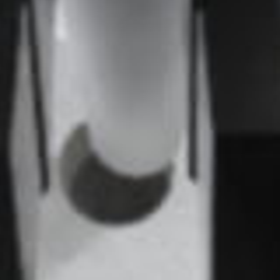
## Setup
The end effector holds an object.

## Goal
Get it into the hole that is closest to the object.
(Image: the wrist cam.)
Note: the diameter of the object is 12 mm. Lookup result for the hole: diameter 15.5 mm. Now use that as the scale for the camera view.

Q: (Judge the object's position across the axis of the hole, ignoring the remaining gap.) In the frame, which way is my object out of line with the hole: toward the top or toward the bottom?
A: top

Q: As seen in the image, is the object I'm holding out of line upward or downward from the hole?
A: upward

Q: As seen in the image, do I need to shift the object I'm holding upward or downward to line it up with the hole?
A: downward

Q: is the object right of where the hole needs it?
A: yes

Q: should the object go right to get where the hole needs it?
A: no
